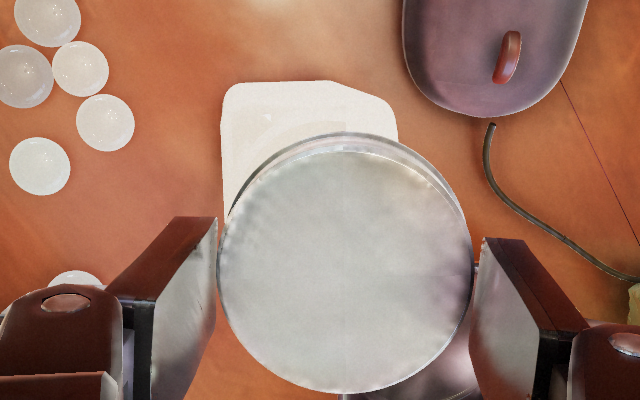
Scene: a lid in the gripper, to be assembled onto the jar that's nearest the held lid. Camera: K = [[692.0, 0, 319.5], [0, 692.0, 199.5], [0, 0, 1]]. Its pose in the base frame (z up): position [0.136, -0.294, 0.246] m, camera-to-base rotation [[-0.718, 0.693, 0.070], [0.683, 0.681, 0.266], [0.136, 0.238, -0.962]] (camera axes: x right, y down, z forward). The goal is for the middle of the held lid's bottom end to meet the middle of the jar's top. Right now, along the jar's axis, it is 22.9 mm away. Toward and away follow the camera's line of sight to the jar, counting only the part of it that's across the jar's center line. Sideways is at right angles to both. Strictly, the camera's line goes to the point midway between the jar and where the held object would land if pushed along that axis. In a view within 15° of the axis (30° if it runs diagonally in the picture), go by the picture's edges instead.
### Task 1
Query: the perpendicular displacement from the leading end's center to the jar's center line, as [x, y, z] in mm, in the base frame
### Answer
[-1.2, -1.4, 0.0]
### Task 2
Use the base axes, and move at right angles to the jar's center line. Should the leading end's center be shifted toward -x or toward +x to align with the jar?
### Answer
-x
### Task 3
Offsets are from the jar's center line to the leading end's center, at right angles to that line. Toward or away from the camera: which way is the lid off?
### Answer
Away from the camera
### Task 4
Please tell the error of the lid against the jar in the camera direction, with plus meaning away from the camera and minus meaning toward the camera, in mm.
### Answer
+2 mm
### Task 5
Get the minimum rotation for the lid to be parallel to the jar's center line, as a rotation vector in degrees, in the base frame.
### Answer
[-7, -7, 0]
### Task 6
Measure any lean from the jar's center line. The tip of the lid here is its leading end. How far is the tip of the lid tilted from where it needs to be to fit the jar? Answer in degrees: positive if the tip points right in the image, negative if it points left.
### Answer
+8.7°
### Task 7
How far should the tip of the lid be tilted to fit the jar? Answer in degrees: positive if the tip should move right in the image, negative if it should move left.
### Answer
-8.7°
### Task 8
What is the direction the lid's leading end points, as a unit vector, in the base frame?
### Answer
[-0.12, 0.12, -0.99]
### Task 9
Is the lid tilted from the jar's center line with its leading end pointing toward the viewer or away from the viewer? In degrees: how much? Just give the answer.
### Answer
4.7° away
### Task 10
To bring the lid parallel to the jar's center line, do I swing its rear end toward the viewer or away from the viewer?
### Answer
Away
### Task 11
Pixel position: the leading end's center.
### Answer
[344, 254]
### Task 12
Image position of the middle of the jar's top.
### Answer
[325, 211]
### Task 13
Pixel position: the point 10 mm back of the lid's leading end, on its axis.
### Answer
[344, 273]
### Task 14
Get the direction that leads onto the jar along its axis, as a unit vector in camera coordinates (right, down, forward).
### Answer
[-0.14, -0.24, 0.96]
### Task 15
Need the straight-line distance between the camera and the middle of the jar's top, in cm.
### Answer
14.4 cm
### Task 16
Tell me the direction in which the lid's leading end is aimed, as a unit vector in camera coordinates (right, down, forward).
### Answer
[0.04, -0.24, 0.97]
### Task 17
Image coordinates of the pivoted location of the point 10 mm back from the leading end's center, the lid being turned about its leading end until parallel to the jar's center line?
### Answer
[355, 273]
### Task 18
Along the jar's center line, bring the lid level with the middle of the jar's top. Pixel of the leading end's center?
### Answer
[326, 220]
